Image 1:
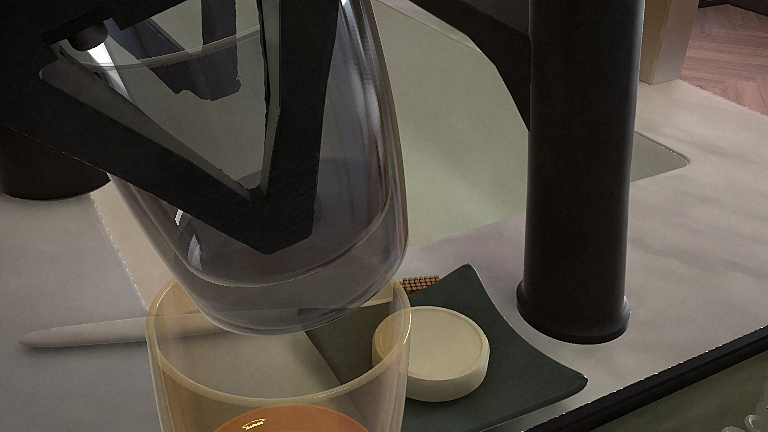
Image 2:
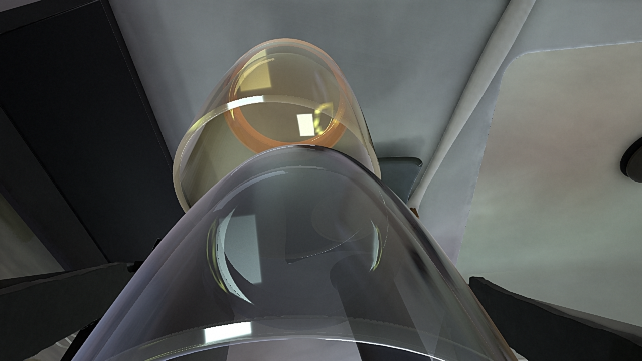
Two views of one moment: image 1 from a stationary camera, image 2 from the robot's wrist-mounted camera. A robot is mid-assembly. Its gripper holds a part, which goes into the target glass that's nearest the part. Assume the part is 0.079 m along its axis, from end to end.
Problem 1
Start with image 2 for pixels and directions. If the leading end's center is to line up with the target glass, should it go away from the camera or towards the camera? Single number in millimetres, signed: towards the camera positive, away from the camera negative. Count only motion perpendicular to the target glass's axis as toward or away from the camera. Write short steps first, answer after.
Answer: Image 2: leading end at x=302, y=230, target glass at x=279, y=192
Image 1: leading end at x=301, y=257, target glass at x=280, y=309
Let g be the gap along the axis, d the offset away from image 2's camera, and s the offset to the right in image 2
s ≈ 8.8 mm
In image 2 it looks 12.1 mm out along the axis: 0.64 g + 0.77 d - 0.04 s = 12.1
In image 1 it looks 6.2 mm across the axis (right is positive): 0.98 d - 0.21 s = 6.2
Solving: g = 9.6 mm, d = 8.2 mm
Answer: +8.2

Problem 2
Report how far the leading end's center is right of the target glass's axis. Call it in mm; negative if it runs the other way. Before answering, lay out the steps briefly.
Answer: Leading end at x=302, y=230, target glass at x=279, y=192
Gap along the axis ≈ 9.7 mm
Pushed straight in, it lands at x=302, y=211
Its miss has a component of 24.6 px right
Scale that way ≈ 2.8 px/mm
Offset = 24.6 / 2.8 = 8.8 mm
Answer: +8.8

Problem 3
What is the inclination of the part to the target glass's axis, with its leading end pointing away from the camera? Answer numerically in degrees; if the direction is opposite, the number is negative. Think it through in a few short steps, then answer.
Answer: Leading end at x=302, y=230
30 mm back along its center line: x=301, y=288
If it were straight, that would be at x=301, y=309
The difference has a component of 18.1 px towards the camera
At about 2.2 px/mm, that's 18.1 / 2.2 = 8.2 mm
Its rear end leans asin(8.2 / 30) = 16° that way, so its leading end points away from the camera
Answer: +16

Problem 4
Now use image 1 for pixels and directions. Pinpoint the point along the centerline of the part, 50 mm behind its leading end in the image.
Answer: x=243, y=102

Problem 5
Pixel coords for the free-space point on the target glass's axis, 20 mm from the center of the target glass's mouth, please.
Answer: x=278, y=247

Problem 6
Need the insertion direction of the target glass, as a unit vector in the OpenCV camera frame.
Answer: [-0.04, 0.86, 0.51]

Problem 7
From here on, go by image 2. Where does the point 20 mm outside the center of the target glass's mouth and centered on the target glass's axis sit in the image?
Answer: x=274, y=234

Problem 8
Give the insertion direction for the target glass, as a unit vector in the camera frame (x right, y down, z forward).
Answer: [-0.03, -0.60, 0.80]

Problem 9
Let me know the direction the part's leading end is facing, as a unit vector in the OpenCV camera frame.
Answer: [-0.04, -0.36, 0.93]

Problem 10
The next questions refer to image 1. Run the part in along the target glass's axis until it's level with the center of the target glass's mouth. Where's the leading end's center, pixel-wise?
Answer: x=301, y=285

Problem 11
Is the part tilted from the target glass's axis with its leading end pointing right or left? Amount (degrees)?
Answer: right, 15°

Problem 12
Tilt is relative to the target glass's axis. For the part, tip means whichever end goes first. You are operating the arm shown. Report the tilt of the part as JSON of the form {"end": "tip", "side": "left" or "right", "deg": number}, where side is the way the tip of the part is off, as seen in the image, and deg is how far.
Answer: {"end": "tip", "side": "right", "deg": 15}
